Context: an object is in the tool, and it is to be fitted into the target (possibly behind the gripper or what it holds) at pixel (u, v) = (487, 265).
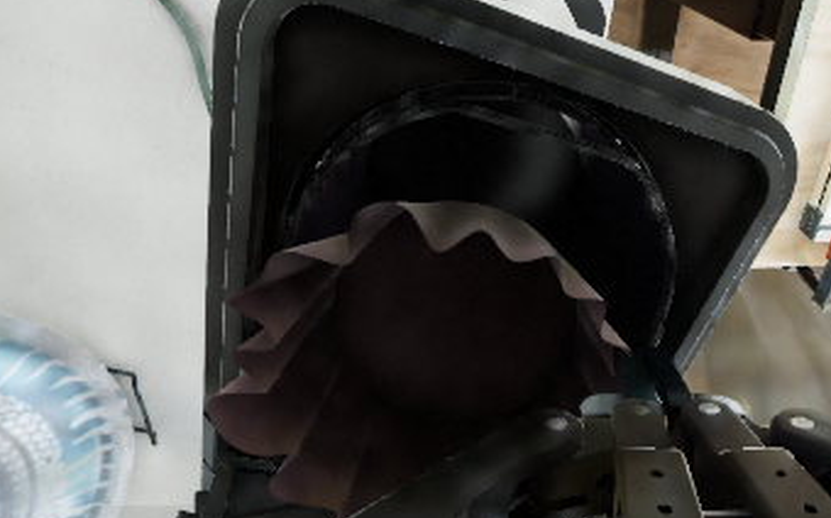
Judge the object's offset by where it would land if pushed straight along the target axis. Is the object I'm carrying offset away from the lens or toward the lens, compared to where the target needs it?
It's offset away from the lens.
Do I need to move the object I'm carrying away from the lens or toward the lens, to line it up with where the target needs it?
I need to move it toward the lens.
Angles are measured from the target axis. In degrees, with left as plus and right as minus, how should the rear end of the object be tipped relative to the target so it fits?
-2°
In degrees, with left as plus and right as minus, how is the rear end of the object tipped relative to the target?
+2°
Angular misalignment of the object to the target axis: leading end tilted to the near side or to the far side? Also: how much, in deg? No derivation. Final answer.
far side, 13°
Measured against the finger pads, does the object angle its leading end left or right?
left
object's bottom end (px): (458, 320)
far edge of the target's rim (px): (491, 394)
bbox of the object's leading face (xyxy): [332, 201, 576, 420]
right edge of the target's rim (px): (659, 259)
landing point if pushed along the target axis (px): (458, 303)
